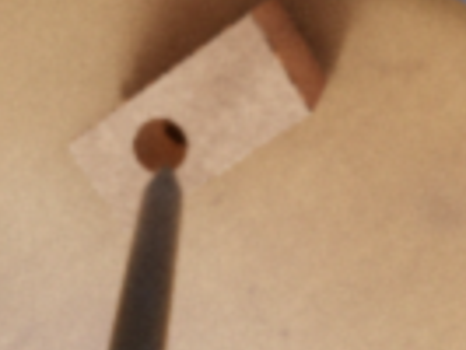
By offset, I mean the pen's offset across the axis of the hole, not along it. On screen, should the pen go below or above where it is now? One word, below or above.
above

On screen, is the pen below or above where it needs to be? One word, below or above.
below

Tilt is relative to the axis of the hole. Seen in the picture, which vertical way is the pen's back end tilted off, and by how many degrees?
Down, 7°

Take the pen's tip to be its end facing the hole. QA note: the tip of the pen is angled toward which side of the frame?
Left

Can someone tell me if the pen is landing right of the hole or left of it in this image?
It's landing right of it.

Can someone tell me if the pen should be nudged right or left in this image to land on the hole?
It should be nudged left.
